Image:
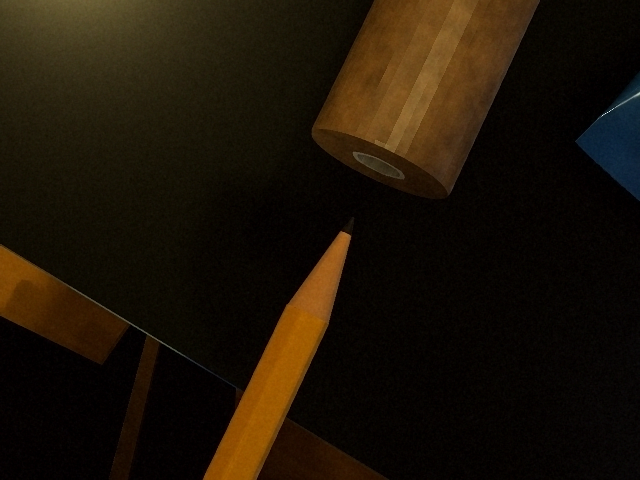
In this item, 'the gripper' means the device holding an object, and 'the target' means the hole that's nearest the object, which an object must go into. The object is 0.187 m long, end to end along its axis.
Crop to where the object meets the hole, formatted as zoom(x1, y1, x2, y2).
zoom(190, 30, 560, 400)
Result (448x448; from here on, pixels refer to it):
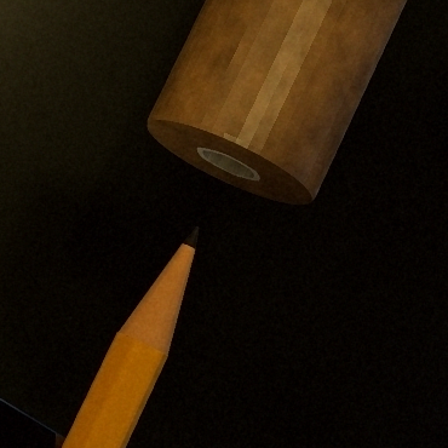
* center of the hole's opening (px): (228, 164)
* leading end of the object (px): (198, 226)
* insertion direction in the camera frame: [0.43, -0.90, 0.07]
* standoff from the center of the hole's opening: 10.2 mm
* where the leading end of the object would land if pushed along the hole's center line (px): (230, 158)

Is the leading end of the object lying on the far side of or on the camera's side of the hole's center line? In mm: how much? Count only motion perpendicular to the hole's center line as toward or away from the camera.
4.1 mm to the camera's side

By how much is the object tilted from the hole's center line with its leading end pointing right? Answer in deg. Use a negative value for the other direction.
0

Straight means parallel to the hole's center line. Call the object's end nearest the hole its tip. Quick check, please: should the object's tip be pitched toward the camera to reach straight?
Yes
